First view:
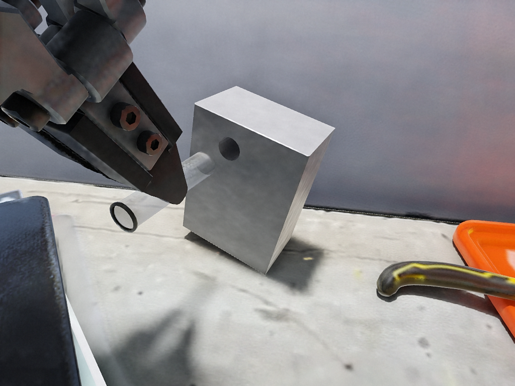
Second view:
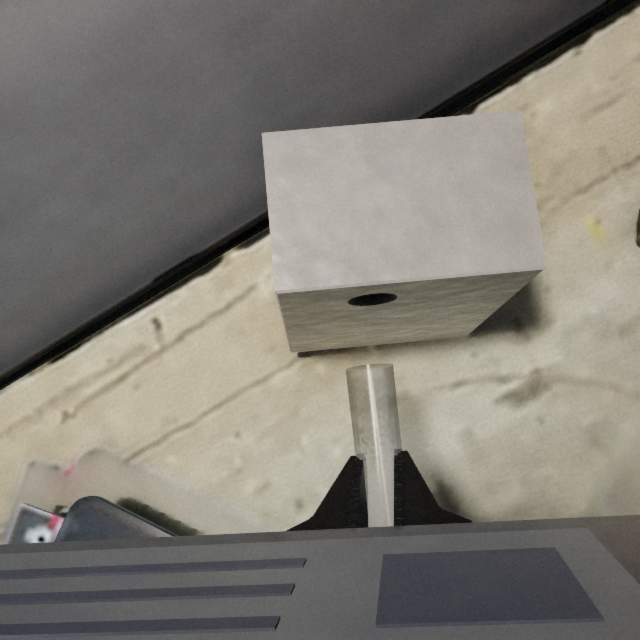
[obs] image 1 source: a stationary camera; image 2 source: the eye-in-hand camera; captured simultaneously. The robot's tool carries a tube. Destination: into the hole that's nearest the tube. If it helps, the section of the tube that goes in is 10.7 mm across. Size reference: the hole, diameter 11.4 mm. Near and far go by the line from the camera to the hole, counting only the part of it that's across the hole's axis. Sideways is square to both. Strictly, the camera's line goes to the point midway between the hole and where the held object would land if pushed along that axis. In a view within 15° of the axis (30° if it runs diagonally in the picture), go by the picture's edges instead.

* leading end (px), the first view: (204, 163)
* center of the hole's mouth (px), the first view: (229, 149)
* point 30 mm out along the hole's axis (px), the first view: (186, 177)
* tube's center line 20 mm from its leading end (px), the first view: (173, 184)
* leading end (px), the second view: (369, 367)
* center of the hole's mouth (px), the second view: (372, 299)
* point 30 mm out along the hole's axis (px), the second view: (387, 432)
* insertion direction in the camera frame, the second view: [-0.09, -0.97, 0.20]
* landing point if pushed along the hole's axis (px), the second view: (362, 302)
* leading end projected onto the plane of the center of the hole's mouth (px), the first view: (224, 150)
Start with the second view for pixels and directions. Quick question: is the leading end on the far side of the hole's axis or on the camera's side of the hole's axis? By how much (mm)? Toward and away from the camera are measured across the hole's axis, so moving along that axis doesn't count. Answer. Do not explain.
far side, 1.6 mm
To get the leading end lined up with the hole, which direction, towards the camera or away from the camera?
towards
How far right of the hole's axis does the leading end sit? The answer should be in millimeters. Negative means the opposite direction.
-2.5
